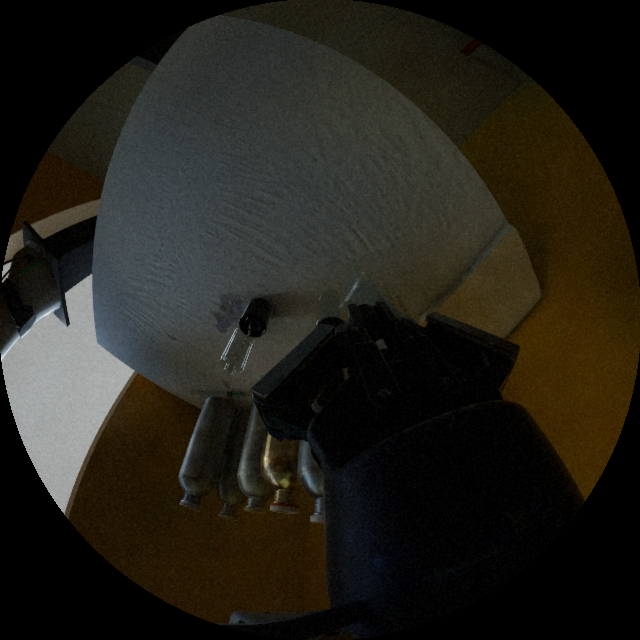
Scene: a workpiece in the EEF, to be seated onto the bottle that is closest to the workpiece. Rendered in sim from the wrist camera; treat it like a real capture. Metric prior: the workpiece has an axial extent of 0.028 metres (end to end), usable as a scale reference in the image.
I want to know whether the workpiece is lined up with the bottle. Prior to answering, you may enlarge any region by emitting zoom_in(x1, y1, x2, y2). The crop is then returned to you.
zoom_in(320, 260, 420, 360)
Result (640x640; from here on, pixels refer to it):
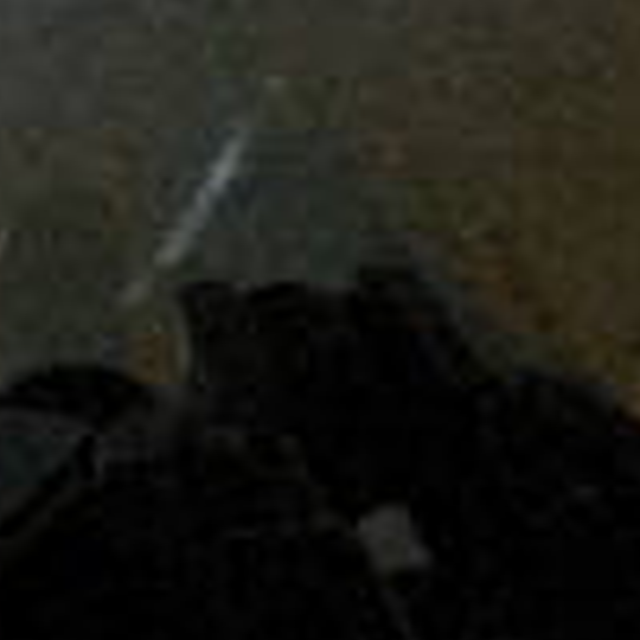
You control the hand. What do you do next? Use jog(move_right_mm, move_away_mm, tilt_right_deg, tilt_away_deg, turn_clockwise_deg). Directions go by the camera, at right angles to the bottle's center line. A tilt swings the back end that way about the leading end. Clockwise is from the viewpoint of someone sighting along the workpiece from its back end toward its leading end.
jog(-0.1, -3.5, -2, -1, 0)
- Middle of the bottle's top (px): (258, 277)
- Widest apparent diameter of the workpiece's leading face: 146 px
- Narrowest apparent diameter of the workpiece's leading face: 120 px
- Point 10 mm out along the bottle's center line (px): (270, 315)
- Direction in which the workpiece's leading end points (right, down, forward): [-0.03, -0.56, 0.83]
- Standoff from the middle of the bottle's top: 12.2 mm
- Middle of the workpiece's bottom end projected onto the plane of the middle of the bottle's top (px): (265, 298)
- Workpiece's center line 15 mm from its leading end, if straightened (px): (298, 412)
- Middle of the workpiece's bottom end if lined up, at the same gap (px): (272, 324)
